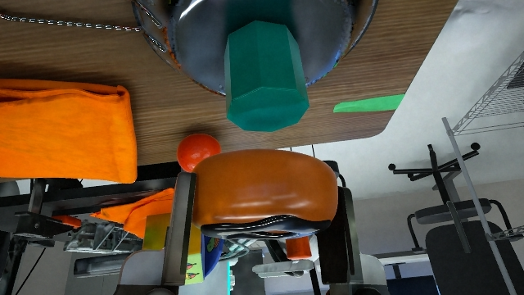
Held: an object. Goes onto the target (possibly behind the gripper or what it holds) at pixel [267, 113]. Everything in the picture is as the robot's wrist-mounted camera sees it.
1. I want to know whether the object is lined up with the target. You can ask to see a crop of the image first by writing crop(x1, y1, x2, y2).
crop(150, 60, 370, 280)
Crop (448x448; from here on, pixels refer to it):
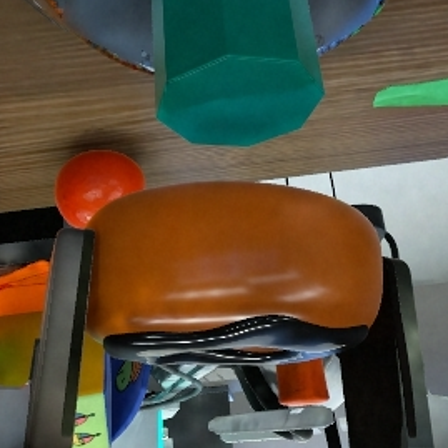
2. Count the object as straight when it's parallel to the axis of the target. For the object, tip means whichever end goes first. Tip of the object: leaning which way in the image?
Right
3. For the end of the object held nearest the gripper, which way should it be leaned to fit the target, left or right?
right
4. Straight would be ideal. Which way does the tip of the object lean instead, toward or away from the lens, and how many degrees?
Toward the lens, 4°
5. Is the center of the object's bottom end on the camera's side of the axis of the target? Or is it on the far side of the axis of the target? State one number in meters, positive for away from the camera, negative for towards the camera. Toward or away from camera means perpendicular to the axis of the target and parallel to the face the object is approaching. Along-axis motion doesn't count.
-0.0008
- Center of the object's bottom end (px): (230,220)
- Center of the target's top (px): (239,108)
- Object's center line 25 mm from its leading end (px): (227,341)
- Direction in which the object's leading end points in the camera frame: [0.02, -0.93, 0.37]
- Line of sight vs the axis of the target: 58 degrees
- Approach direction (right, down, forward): [-0.08, -0.90, 0.43]
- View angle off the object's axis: 72 degrees
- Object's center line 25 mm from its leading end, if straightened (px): (241,340)
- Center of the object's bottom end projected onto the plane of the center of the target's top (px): (220,108)
